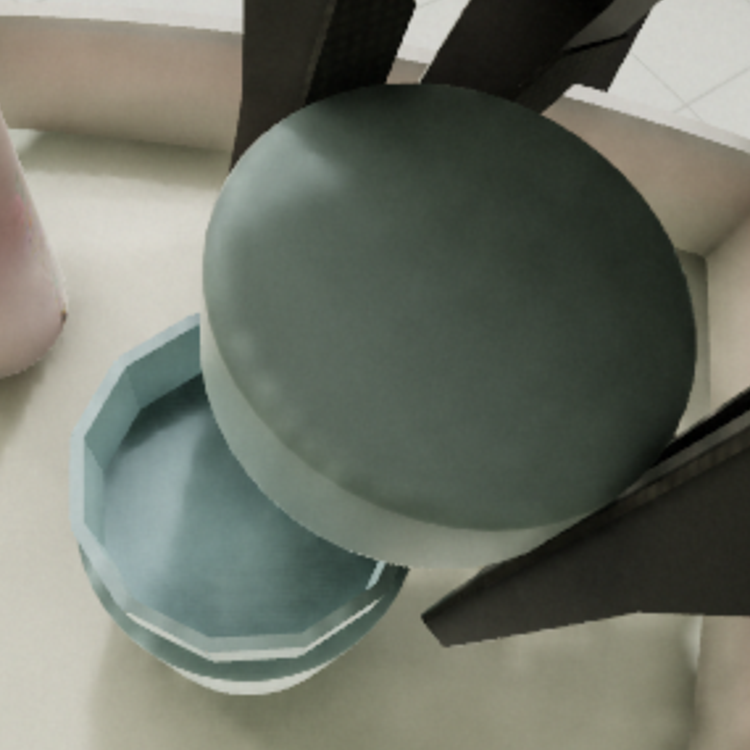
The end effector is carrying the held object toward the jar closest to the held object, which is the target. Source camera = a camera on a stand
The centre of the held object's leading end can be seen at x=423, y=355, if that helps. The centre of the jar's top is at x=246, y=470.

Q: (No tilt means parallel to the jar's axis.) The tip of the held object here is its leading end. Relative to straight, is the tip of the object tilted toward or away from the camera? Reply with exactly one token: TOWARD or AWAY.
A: TOWARD
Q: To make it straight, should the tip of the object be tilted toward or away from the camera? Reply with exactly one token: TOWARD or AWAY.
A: AWAY
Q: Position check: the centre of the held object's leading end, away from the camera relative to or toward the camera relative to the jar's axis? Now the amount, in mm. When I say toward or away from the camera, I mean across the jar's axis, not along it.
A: away, 13.4 mm
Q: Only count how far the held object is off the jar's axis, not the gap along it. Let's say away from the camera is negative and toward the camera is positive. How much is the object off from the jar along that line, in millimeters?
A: -13.4 mm
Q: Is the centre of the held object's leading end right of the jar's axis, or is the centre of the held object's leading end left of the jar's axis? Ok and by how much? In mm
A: right, 13.6 mm
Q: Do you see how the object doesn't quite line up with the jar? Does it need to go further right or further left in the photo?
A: It needs to go further left.
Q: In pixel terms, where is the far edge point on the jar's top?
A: x=293, y=313
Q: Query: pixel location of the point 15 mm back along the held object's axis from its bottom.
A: x=468, y=273
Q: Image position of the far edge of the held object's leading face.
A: x=458, y=190
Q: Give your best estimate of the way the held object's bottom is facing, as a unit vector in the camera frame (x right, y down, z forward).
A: [-0.10, 0.25, 0.96]
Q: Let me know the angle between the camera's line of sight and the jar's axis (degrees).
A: 16°
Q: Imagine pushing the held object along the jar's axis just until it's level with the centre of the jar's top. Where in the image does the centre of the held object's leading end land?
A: x=409, y=385
